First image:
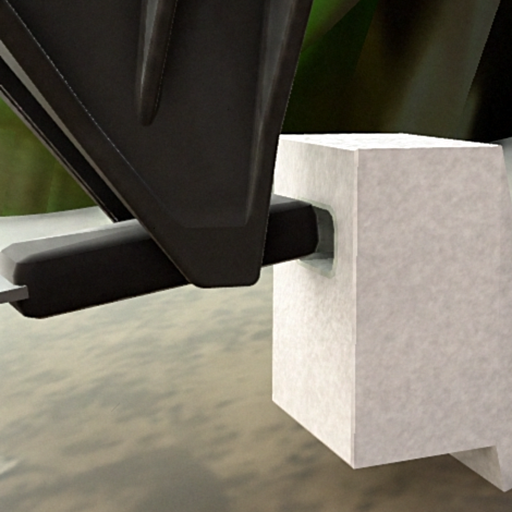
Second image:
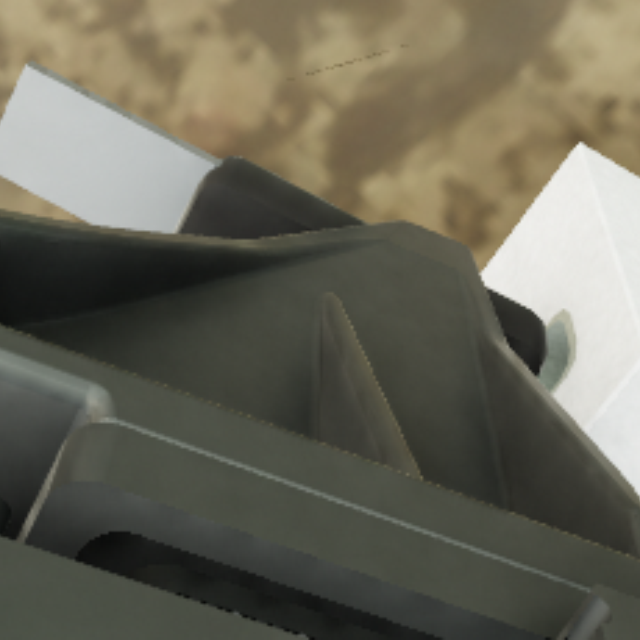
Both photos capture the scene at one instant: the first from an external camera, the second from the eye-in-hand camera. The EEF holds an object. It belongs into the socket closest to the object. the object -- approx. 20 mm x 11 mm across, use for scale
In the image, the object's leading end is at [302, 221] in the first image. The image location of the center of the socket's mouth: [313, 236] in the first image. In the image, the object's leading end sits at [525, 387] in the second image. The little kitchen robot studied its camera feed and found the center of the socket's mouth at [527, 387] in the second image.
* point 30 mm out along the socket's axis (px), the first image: [160, 245]
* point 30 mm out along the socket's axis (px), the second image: [356, 293]
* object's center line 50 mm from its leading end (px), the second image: [223, 227]
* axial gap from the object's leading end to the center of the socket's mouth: 2 mm
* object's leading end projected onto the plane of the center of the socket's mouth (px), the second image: [535, 393]
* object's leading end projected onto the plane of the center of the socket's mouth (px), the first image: [310, 220]
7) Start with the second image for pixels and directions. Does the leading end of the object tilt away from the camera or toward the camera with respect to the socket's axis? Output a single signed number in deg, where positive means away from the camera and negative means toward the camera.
-9
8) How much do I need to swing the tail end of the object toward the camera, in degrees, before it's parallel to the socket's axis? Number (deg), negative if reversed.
9
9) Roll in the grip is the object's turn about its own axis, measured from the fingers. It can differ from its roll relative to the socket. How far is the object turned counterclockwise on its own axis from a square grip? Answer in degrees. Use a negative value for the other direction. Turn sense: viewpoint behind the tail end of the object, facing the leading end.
1
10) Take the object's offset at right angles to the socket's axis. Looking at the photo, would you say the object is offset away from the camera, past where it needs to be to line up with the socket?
No
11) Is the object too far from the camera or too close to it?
Too close to the camera, by 3 mm.
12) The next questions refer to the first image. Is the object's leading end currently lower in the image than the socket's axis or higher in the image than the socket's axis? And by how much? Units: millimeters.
higher, 3 mm
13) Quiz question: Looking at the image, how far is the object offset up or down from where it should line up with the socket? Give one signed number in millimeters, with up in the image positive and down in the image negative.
+3 mm
